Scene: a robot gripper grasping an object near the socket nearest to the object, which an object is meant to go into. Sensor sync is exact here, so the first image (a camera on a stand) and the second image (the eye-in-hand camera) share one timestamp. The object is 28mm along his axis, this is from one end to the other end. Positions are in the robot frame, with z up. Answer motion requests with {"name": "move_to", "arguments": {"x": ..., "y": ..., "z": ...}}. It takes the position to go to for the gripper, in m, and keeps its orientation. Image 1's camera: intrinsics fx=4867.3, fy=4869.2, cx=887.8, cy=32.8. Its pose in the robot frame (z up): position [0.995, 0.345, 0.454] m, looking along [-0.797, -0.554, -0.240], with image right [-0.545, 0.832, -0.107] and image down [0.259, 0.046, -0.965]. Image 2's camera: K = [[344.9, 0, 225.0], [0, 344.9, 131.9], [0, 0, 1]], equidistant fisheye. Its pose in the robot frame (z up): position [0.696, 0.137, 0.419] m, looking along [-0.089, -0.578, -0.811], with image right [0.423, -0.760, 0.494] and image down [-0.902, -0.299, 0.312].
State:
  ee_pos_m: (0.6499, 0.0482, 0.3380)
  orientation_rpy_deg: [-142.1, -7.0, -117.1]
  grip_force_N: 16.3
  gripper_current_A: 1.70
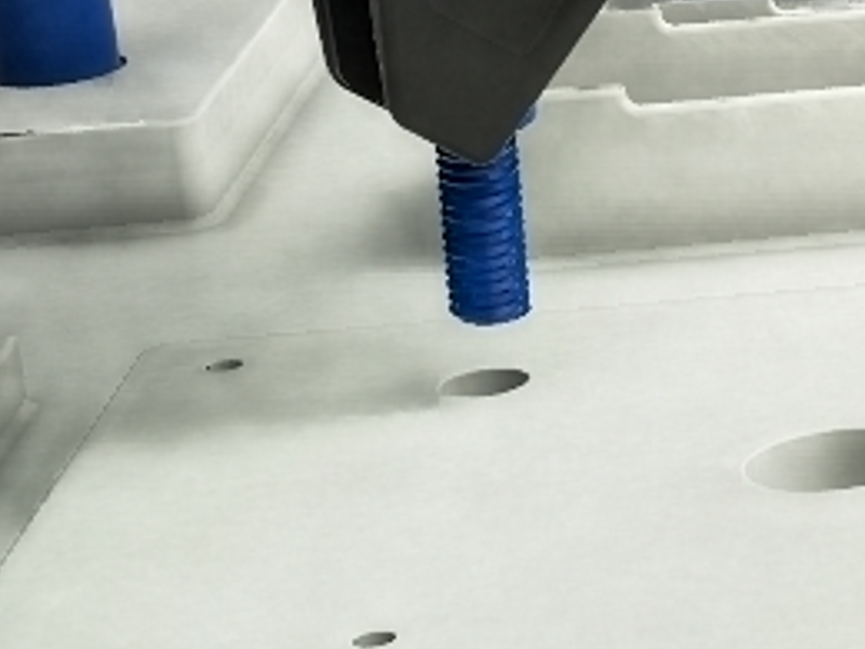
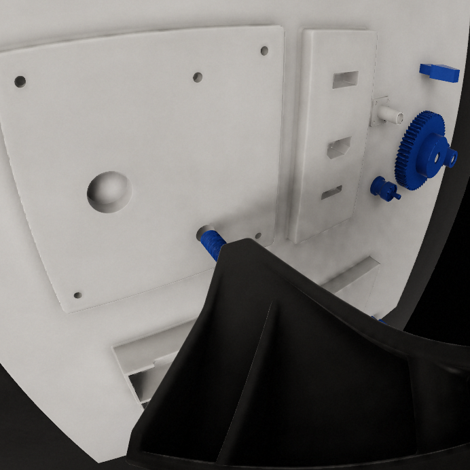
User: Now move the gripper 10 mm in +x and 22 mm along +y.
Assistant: {"name": "move_to", "arguments": {"x": 0.6599, "y": 0.0702, "z": 0.3380}}

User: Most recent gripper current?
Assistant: 1.70 A

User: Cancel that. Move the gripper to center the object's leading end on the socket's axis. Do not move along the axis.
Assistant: {"name": "move_to", "arguments": {"x": 0.6470, "y": 0.0437, "z": 0.3380}}
